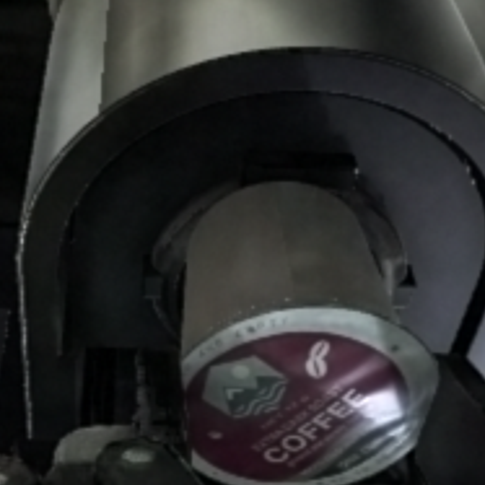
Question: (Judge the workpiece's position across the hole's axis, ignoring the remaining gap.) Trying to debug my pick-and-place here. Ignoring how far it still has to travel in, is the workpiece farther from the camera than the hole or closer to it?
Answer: Closer
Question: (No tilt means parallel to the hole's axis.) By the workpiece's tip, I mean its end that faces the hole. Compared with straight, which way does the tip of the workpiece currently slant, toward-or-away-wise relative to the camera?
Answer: Away from the camera
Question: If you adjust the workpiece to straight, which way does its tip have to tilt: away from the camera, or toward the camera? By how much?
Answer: Toward the camera, 2 degrees
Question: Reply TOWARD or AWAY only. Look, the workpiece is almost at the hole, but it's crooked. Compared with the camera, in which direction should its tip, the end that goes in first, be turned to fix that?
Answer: TOWARD
